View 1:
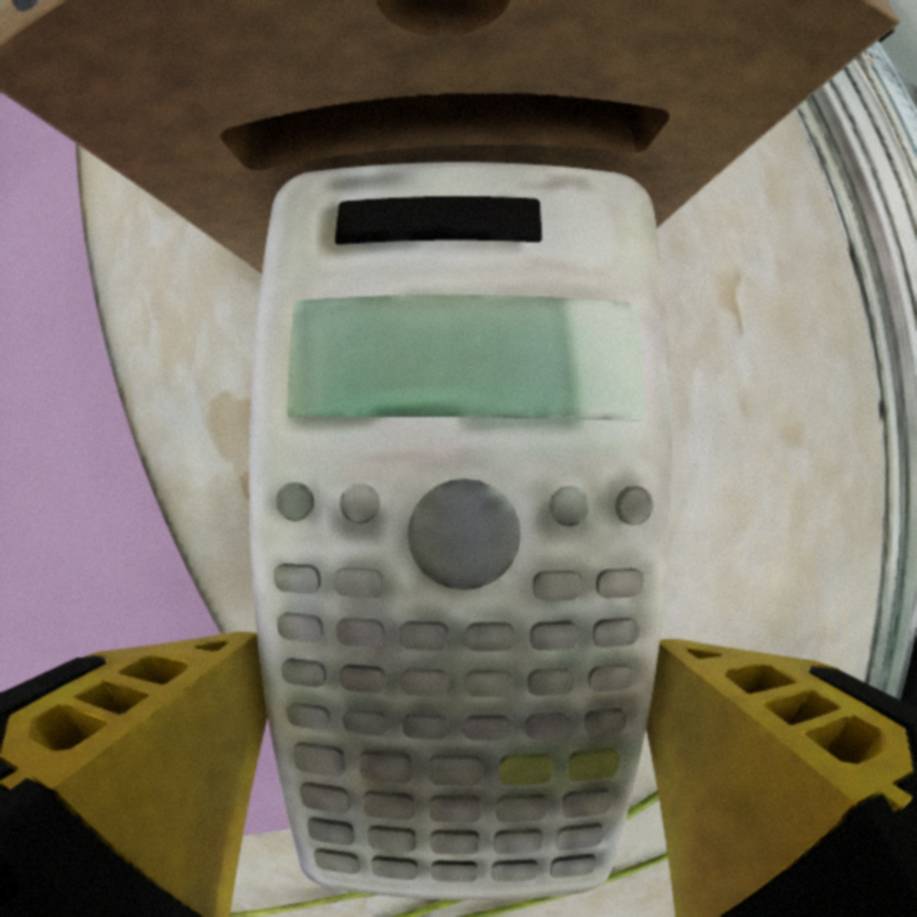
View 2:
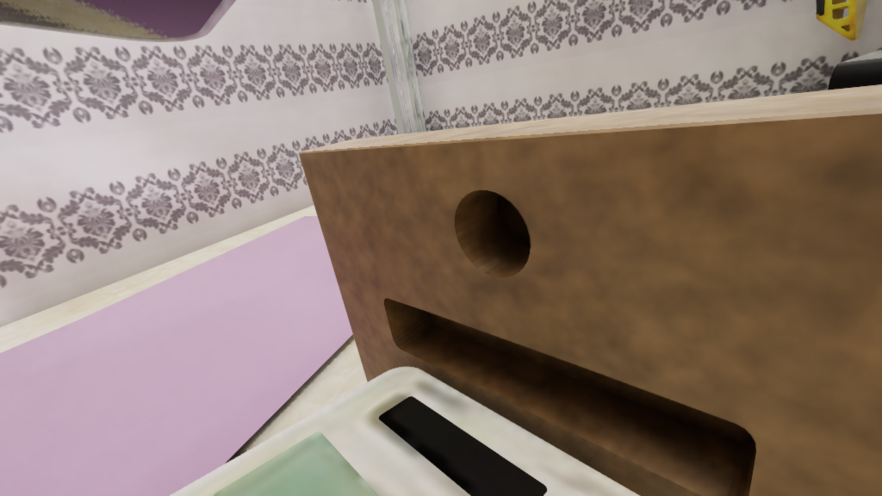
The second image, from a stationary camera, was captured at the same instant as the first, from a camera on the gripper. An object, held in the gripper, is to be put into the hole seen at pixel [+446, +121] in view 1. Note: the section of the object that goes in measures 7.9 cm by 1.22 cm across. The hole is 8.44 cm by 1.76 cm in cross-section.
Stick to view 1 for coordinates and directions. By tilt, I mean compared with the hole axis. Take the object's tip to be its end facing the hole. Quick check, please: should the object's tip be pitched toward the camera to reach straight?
Yes
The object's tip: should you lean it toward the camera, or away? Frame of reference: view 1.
toward
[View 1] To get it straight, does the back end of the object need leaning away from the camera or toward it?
Away from the camera
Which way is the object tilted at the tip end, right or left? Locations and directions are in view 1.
Right
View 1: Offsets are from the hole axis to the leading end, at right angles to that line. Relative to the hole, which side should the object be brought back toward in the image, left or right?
Left
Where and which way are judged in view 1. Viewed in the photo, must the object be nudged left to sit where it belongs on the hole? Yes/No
Yes
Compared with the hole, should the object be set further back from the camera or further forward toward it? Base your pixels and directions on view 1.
Further forward
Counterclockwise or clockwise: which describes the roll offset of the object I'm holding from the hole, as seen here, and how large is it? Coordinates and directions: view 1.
Counterclockwise, 2°.
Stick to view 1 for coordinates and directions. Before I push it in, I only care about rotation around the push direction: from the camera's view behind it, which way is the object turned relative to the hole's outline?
Counterclockwise
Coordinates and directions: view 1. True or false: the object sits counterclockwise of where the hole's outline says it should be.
True.
